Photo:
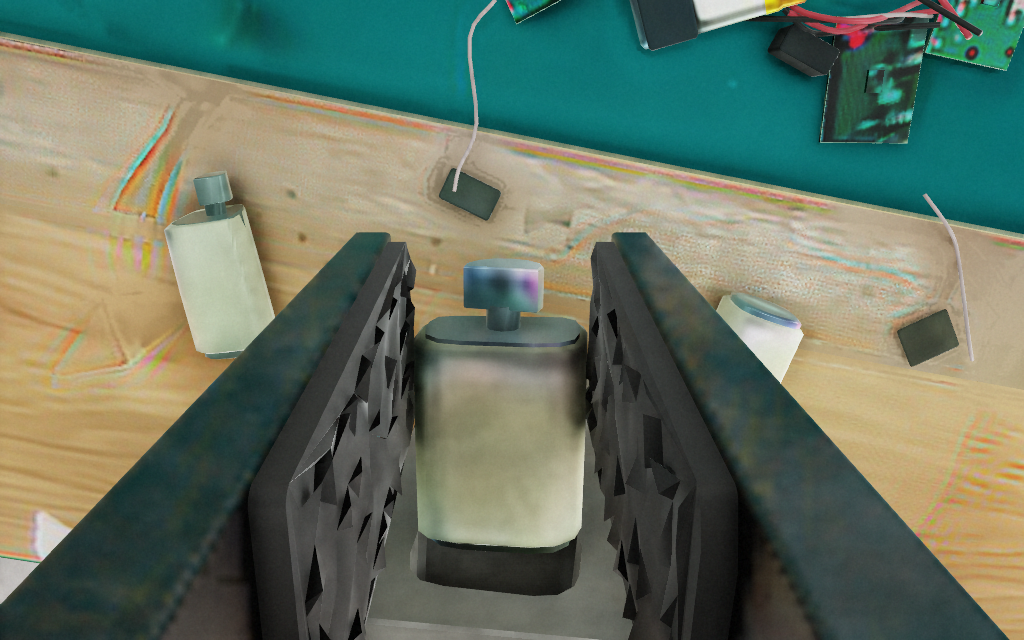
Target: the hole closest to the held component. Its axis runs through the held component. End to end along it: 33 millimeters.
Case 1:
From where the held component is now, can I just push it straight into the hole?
Not yet. Swing the held component's rear end 3° right and 4° closer to the camera, pivoting on its leading end. Then guide it straight in.
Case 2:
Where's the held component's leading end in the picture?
(500, 530)
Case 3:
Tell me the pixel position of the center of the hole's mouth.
(497, 554)
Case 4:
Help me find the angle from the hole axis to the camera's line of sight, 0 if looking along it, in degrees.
54
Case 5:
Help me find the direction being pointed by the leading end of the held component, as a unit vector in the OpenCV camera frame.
[-0.01, 0.97, 0.26]
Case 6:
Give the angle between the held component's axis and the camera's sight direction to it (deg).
60
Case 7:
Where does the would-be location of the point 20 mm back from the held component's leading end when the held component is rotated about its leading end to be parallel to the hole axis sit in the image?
(511, 383)
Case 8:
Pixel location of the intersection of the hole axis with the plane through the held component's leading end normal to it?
(498, 531)
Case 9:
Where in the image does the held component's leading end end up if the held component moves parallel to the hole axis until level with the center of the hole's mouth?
(498, 554)
